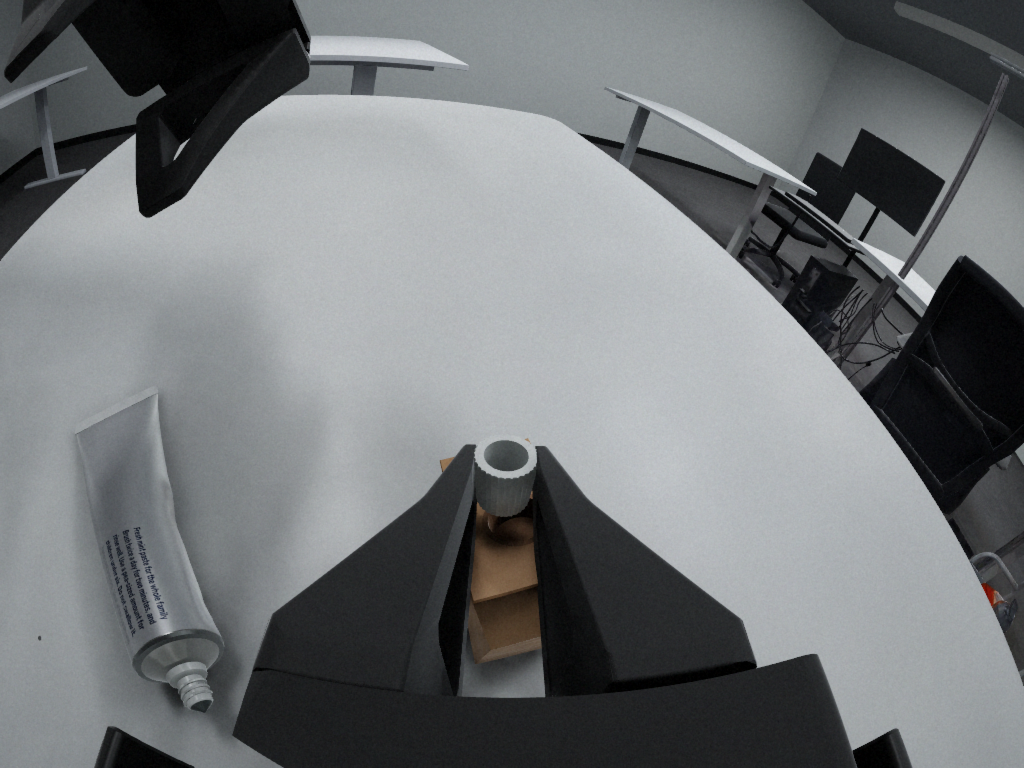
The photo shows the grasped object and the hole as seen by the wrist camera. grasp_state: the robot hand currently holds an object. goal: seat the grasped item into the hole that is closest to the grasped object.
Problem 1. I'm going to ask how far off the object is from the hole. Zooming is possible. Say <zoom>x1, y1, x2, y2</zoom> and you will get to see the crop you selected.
<zoom>440, 410, 600, 570</zoom>
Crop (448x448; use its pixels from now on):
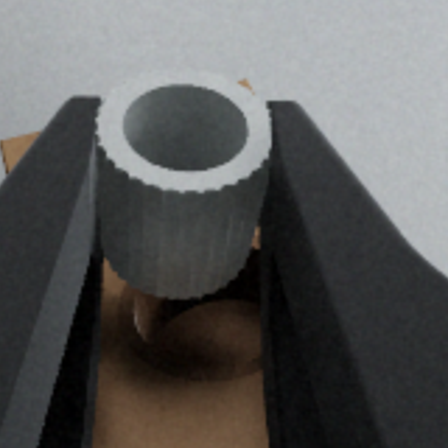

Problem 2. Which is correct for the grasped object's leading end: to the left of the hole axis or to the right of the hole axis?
Left

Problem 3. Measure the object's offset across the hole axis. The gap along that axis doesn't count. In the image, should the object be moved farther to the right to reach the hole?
Yes

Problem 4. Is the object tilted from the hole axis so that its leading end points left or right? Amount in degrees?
Left, 9.8 deg

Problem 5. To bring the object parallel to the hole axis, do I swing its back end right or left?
Left

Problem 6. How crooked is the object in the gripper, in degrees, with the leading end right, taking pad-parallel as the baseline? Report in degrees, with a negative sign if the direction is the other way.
-2.8

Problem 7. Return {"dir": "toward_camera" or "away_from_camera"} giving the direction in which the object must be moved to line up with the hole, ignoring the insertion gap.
{"dir": "toward_camera"}

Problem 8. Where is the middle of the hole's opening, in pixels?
(215, 302)

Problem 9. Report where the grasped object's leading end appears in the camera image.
(174, 246)

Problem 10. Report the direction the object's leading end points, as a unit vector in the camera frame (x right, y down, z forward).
[-0.07, 0.82, 0.57]

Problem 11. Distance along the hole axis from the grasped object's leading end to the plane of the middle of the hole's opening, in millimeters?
8.5 mm

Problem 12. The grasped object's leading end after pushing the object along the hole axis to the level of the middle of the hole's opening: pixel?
(184, 302)

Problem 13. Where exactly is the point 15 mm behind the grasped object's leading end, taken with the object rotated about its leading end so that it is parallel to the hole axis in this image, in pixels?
(154, 133)

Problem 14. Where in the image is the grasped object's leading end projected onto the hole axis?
(206, 247)

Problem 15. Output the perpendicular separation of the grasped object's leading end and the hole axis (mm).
3.1 mm
